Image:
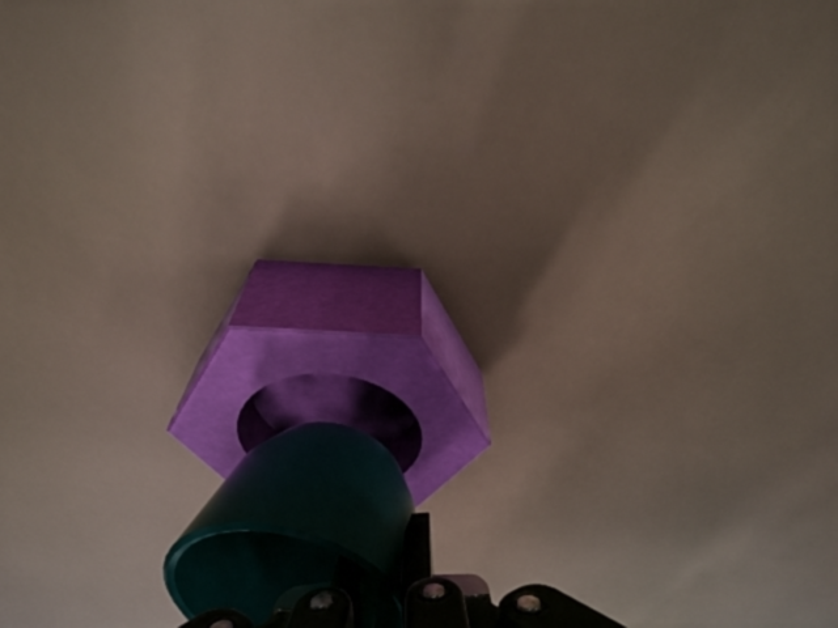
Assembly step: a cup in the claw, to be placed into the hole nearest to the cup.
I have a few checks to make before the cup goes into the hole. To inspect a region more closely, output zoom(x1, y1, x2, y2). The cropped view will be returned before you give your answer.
zoom(150, 298, 480, 628)
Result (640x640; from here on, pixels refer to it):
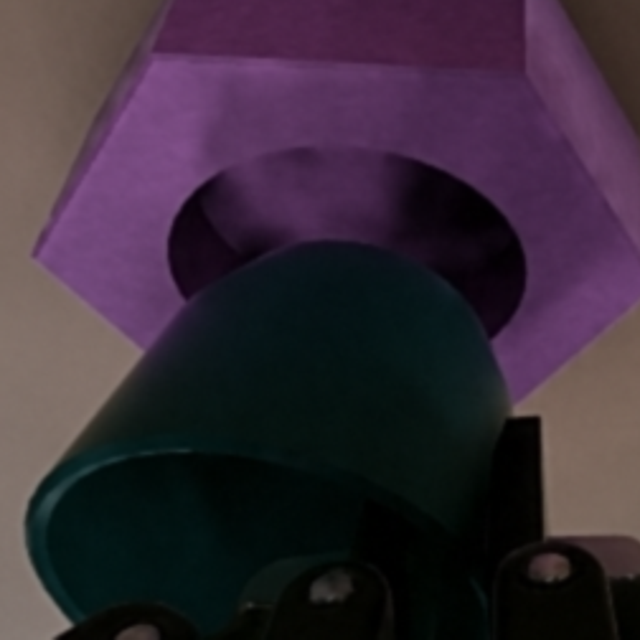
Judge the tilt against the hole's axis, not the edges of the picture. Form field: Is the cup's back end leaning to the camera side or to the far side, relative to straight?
The back end leans 5° to the camera side.
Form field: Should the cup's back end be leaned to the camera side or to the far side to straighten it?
The back end should be leaned 5° to the far side.
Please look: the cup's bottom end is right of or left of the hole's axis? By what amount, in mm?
right, 3.1 mm
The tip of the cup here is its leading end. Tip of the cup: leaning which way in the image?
Right
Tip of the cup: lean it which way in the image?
Left
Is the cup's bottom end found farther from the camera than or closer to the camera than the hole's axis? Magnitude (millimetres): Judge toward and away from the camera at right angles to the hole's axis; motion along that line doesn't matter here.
farther, 9.4 mm
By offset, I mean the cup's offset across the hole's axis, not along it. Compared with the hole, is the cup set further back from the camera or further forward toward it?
Further back
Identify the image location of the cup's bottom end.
(358, 339)
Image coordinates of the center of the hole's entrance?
(349, 273)
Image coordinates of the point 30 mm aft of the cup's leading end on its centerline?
(299, 503)
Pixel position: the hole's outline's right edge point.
(523, 294)
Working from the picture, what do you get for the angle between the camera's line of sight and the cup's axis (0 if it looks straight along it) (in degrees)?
51 deg
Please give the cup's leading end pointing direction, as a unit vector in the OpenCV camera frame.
[0.14, -0.52, 0.84]
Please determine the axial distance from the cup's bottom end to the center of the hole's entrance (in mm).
5.8 mm
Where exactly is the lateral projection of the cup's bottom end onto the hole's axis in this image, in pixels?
(344, 302)
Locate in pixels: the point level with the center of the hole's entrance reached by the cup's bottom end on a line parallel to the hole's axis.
(362, 311)
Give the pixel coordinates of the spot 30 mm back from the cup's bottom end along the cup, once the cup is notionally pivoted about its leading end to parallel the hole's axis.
(332, 518)
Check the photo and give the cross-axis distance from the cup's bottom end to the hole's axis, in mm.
9.9 mm
